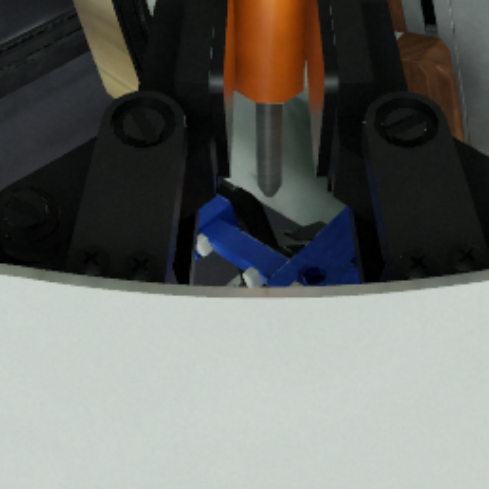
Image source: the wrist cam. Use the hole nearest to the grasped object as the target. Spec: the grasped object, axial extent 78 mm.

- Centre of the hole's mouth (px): (313, 273)
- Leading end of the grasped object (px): (269, 193)
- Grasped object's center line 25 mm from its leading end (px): (269, 120)
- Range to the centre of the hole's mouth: 19.3 cm
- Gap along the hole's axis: 34.7 mm
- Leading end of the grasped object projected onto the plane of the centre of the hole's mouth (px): (300, 271)
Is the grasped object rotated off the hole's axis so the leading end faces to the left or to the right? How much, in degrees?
13.2° left
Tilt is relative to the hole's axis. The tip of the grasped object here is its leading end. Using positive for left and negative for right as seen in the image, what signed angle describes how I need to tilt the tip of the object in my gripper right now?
-13.2°
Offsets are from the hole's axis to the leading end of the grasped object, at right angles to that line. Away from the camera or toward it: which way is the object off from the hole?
away
